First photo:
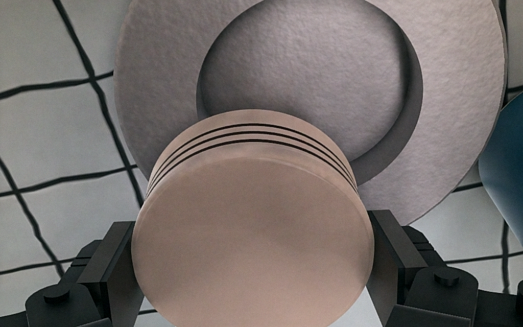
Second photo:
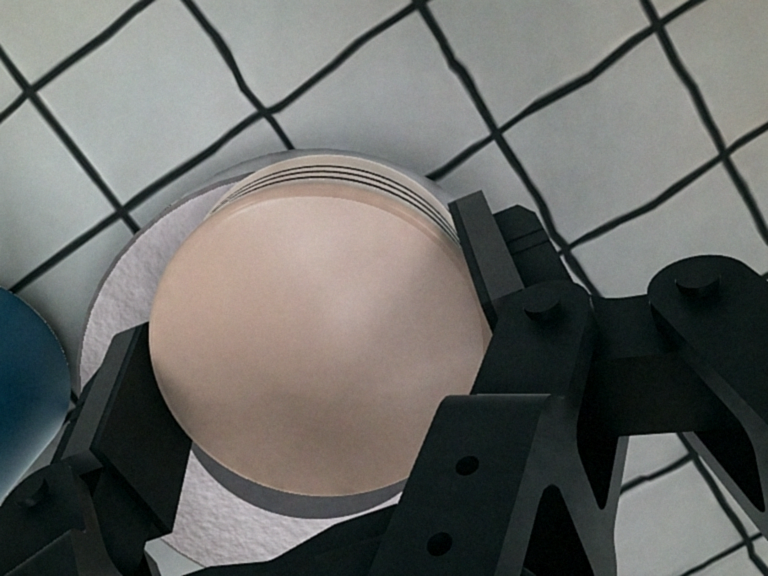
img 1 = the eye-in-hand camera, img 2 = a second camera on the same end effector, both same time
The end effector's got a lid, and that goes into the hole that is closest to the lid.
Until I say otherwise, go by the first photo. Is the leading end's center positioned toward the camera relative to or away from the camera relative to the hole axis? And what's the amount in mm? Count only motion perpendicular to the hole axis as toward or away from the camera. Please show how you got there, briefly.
The first photo: leading end at [252, 206], hole at [309, 105]
The second photo: leading end at [331, 300], hole at [312, 402]
Let g be the gap along the axis, d the offset away from the first photo's camera, and s the offset to the right in the first photo
s ≈ -18.8 mm
In the first photo it looks 26.6 mm out along the axis: 0.42 g + 0.9 d + 0.13 s = 26.6
In the second photo it looks -22.0 mm out along the axis: 0.46 g - 0.71 d + 0.53 s = -22.0
Solving: g = 13.7 mm, d = 25.9 mm
Answer: Away, 25.9 mm

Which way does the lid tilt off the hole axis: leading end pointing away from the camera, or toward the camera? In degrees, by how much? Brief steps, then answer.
If it were straight, the lid would be seen about 35° from end-on
It's seen about 33° from end-on
Its tail end leans 35 - 33 = 2° toward the camera, so its leading end points away from the camera
Answer: Away, 2°

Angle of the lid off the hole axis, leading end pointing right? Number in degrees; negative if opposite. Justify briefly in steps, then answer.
Leading end at [252, 206]
20 mm back along its center line: [253, 246]
If it were straight, that would be at [251, 249]
The difference has a component of 2.0 px right
At about 3.71 px/mm, that's 2.0 / 3.71 = 0.5 mm
Its tail end leans asin(0.5 / 20) = 1° that way, so its leading end points left
Answer: -1
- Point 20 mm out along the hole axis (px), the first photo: [314, 136]
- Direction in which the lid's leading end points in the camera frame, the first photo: [-0.02, -0.47, 0.88]
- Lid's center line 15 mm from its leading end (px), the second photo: [325, 328]
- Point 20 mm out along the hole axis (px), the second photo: [304, 443]
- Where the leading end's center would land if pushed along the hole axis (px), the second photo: [335, 281]
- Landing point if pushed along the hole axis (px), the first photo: [253, 181]
